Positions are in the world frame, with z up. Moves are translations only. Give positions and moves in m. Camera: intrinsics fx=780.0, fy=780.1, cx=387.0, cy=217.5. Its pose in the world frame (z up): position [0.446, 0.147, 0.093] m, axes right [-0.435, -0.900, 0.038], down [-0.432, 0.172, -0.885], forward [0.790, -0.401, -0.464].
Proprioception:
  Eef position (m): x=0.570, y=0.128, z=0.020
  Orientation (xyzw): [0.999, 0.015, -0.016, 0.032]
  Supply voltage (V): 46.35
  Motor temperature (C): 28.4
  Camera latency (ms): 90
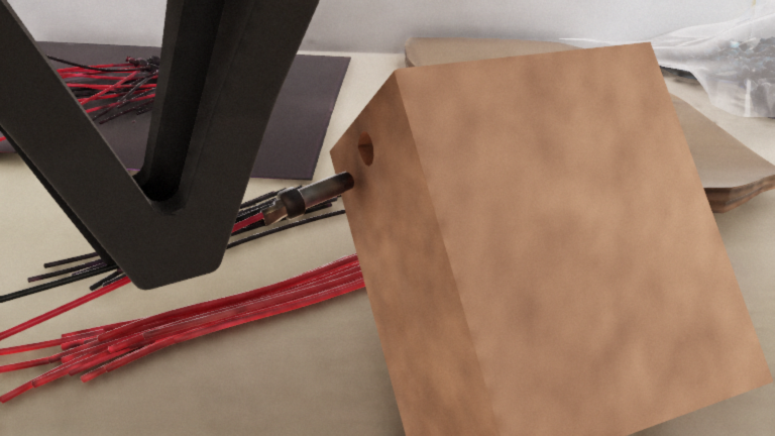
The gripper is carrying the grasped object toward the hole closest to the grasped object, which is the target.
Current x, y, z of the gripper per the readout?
x=0.570, y=0.128, z=0.020
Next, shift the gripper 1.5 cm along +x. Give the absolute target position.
x=0.585, y=0.128, z=0.020
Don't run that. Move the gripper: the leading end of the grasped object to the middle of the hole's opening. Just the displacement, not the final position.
x=-0.003, y=-0.001, z=0.007
